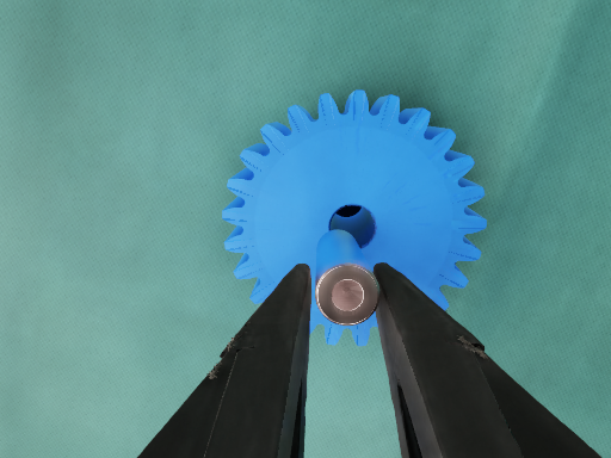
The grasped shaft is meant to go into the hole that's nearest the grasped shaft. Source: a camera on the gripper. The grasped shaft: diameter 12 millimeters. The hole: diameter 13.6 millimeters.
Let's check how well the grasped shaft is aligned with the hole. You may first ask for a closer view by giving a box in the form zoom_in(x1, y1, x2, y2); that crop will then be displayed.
zoom_in(260, 160, 410, 310)
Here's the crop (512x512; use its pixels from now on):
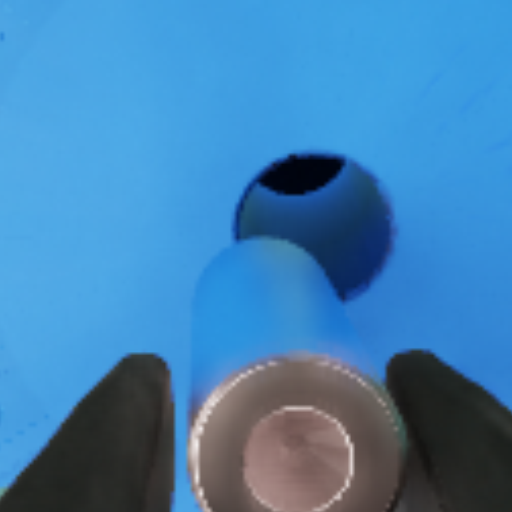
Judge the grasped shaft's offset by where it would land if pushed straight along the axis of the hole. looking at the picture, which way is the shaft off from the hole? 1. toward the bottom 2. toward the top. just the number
1
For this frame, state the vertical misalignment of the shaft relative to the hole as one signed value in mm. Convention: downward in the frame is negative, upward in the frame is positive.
-4.4 mm
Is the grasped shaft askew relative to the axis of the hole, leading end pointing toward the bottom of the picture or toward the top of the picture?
down
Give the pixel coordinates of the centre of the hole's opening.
[315, 230]
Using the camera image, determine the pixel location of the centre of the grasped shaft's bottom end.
[262, 306]
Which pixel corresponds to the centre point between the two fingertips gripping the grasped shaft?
[277, 386]
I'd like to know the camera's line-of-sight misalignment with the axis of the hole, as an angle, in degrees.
14
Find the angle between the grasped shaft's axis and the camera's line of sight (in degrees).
10
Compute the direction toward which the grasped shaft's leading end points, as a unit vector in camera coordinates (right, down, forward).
[0.03, -0.12, 0.99]
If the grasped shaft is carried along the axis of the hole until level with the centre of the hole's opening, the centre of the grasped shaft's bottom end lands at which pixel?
[260, 277]
